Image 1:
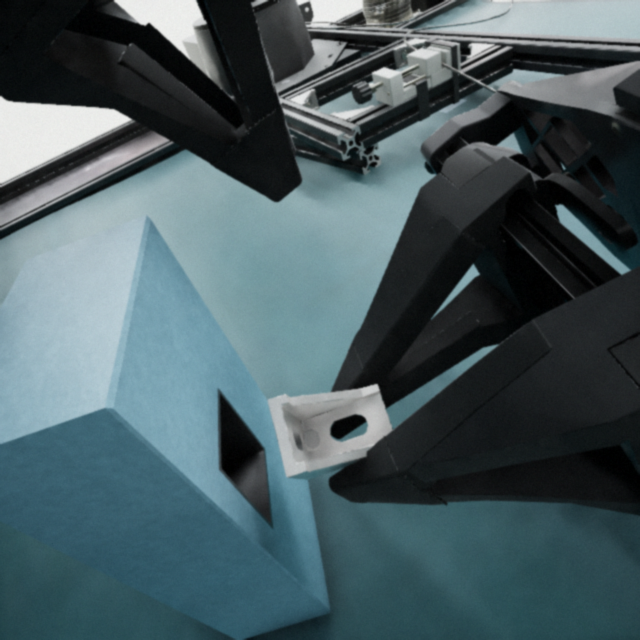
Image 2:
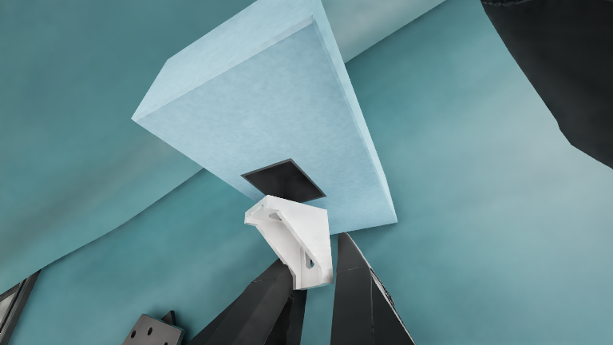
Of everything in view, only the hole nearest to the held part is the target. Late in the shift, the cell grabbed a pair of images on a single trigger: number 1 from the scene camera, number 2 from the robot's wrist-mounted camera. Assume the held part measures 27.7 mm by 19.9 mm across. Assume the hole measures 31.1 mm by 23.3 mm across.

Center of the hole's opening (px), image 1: (245, 458)
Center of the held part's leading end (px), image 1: (288, 442)
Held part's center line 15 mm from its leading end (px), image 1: (342, 424)
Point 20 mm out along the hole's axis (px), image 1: (317, 434)
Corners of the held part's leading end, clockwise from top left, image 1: (266, 397), (288, 413), (306, 480), (287, 480)
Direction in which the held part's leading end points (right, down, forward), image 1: [-0.95, 0.31, 0.03]
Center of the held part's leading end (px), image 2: (286, 211)
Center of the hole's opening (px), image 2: (286, 186)
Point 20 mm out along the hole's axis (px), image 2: (284, 230)
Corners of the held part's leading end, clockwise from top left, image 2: (244, 213), (268, 193), (327, 209), (299, 224)
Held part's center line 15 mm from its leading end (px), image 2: (286, 248)
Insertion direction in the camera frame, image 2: [-0.02, -0.82, 0.57]
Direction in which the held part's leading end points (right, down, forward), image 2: [-0.05, -0.84, 0.55]
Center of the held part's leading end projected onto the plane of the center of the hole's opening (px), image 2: (286, 186)
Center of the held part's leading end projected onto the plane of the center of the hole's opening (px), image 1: (245, 456)
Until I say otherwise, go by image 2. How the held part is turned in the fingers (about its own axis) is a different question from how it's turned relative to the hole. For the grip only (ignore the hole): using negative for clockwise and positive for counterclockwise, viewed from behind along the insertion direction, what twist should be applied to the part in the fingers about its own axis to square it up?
-26°
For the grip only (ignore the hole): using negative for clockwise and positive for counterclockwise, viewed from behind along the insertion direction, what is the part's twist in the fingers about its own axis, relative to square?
26°
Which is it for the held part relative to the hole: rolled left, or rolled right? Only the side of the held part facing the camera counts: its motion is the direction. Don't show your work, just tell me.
Left
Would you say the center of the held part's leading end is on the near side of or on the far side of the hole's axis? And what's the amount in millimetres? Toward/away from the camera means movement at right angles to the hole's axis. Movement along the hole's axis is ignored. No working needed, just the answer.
1 mm to the near side
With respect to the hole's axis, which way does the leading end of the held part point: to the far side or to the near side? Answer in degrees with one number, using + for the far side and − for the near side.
-1
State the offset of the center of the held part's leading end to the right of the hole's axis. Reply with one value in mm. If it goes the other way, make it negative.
0
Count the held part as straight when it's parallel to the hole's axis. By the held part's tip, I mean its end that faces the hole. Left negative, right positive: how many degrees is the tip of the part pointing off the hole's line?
-2°
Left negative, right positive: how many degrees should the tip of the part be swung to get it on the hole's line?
2°
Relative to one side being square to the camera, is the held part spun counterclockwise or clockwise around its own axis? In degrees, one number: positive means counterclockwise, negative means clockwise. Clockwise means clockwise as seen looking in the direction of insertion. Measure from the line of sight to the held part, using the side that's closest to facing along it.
-33
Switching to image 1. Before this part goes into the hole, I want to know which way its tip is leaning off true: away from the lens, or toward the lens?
Toward the lens
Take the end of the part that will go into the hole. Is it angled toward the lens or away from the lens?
Toward the lens
